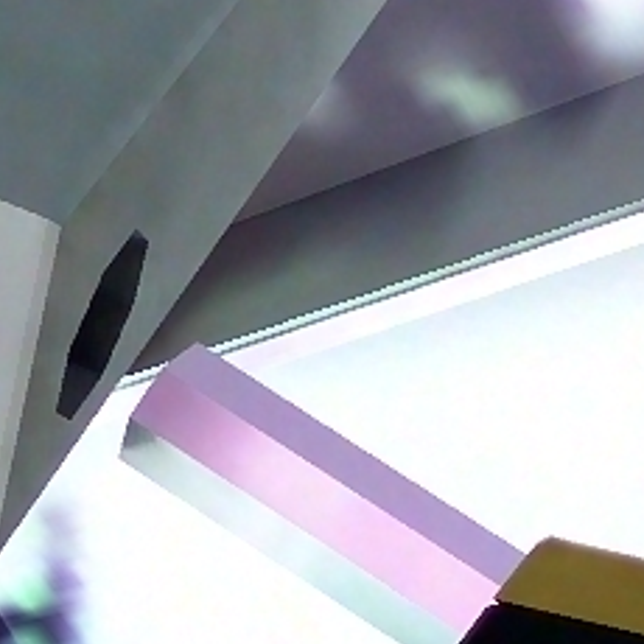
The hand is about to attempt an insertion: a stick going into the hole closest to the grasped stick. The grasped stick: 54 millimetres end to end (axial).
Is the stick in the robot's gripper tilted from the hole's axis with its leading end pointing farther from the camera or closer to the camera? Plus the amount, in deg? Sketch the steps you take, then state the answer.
If it were straight, the stick would be seen about 80° from end-on
It's seen about 70° from end-on
Its rear end leans 80 - 70 = 10° closer to the camera, so its leading end points farther from the camera
Final answer: Farther, 10°
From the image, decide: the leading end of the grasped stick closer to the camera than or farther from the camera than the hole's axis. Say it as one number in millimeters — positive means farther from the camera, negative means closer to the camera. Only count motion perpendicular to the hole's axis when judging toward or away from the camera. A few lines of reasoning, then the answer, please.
Leading end at (166, 405), hole at (103, 325)
Gap along the axis ≈ 4.0 mm
Pushed straight in, it lands at (96, 377)
Its miss has a component of 14.7 px farther from the camera
Scale that way ≈ 3.85 px/mm
Offset = 14.7 / 3.85 = 3.8 mm
Final answer: 3.8
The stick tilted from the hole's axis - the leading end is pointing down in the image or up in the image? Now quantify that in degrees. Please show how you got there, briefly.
Leading end at (166, 405)
20 mm back along its center line: (473, 606)
If it were straight, that would be at (515, 546)
The difference has a component of 69.1 px down in the image
At about 19.12 px/mm, that's 69.1 / 19.12 = 3.6 mm
Its rear end leans asin(3.6 / 20) = 10° that way, so its leading end points up in the image
Final answer: Up, 10°
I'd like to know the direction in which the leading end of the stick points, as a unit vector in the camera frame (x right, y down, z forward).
[-0.84, -0.52, 0.18]
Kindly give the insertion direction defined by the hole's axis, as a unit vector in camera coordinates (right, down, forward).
[-0.93, -0.38, -0.01]
